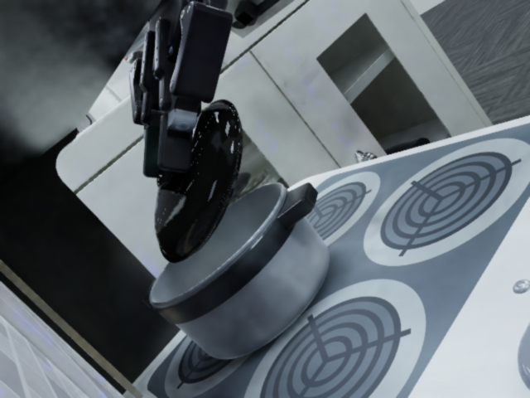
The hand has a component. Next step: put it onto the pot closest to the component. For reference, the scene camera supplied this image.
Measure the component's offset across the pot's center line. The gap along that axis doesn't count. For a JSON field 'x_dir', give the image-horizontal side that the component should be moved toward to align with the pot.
left

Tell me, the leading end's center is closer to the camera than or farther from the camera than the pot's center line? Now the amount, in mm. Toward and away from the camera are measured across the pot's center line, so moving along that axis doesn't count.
Hard to tell from this view: somewhere between 17 mm farther and 30 mm farther. I'd look again from closer, or from another side.

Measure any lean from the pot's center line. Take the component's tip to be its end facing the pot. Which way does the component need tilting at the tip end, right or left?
Left

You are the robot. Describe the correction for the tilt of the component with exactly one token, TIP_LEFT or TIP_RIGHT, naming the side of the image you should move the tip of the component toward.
TIP_LEFT

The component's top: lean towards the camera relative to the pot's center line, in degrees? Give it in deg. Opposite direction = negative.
16.2

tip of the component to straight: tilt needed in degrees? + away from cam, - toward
-16.2°
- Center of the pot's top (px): x=215, y=239
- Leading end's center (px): x=200, y=181
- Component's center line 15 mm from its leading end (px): x=182, y=175
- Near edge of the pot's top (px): x=229, y=259
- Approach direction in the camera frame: [0.63, 0.74, 0.24]
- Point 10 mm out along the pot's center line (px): x=205, y=229
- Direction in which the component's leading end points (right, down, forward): [0.82, 0.29, 0.49]
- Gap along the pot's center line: 34 mm
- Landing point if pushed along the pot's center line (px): x=230, y=215
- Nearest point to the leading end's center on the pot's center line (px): x=182, y=203
